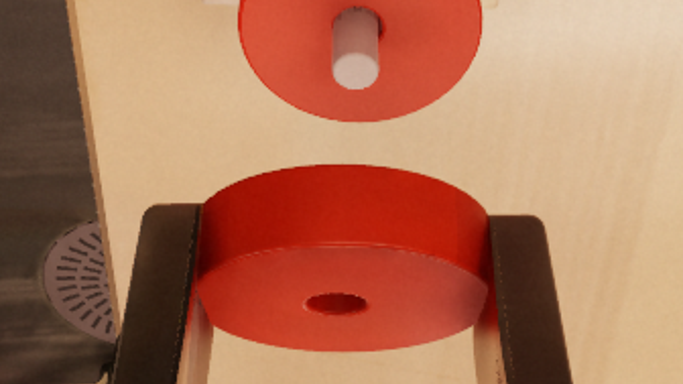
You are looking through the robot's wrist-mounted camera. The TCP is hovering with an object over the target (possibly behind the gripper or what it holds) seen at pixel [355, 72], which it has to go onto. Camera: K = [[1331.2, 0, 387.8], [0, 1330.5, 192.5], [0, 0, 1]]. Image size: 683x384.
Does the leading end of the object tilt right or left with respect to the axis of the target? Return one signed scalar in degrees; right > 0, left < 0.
1

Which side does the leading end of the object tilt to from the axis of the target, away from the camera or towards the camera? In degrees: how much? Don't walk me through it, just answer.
22 deg towards

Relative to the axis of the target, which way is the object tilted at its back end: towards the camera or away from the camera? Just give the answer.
away

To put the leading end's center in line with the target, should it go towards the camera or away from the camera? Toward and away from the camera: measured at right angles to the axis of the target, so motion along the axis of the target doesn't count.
away

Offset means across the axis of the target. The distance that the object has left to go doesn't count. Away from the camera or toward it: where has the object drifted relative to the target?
Toward it

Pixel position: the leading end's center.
(343, 228)

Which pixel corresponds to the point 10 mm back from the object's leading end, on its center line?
(342, 303)

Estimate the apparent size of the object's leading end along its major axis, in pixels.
298

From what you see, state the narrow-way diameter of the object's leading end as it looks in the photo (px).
120

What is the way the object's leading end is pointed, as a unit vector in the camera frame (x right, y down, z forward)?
[-0.01, -0.90, 0.43]

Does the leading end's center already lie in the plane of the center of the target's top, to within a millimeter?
no

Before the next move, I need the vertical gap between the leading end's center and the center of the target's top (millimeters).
34.4

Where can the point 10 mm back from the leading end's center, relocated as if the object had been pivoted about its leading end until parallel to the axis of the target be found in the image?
(343, 286)

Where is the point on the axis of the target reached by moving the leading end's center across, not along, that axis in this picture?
(357, 239)

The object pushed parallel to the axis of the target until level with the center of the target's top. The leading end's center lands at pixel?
(342, 61)

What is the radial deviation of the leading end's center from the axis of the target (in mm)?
2.7
